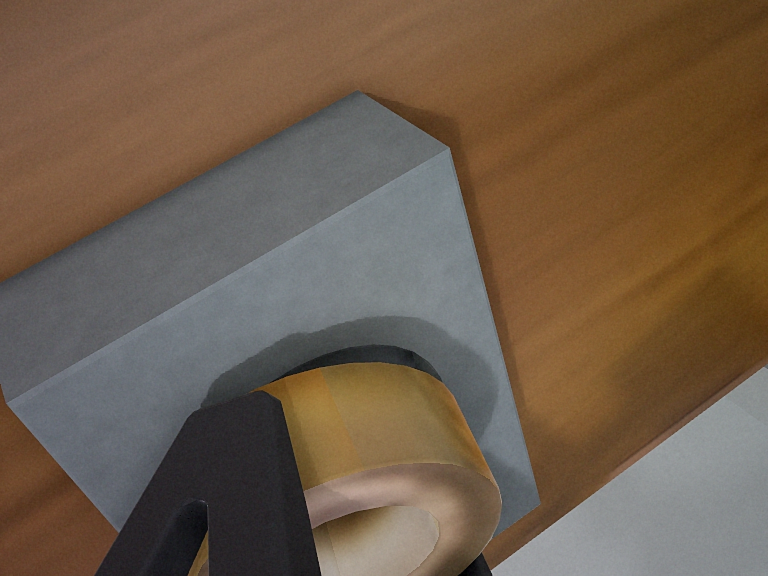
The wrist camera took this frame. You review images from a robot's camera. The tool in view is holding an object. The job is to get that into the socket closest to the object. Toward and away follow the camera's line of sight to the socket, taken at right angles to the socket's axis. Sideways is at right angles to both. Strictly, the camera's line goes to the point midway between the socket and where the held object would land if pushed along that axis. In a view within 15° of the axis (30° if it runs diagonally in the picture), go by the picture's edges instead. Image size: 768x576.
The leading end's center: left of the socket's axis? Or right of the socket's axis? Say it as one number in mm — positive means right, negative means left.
-1.7
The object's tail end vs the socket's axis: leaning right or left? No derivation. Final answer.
left
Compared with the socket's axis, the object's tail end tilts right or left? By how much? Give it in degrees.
left, 15°
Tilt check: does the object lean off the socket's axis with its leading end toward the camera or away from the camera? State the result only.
toward
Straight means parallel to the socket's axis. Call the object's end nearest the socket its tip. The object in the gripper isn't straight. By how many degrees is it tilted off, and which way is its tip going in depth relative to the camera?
5°, tip toward the camera
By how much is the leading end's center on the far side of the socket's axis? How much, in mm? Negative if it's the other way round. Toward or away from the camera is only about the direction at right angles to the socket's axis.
-13.6
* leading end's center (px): (316, 458)
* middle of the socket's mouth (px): (327, 457)
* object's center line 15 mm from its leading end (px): (341, 542)
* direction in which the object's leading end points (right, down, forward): [-0.30, -0.65, 0.70]
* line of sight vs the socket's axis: 49°
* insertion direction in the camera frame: [-0.49, -0.47, 0.73]
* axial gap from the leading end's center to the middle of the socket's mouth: 10.7 mm
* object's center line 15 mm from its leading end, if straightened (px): (361, 524)
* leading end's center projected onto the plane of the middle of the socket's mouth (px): (288, 418)
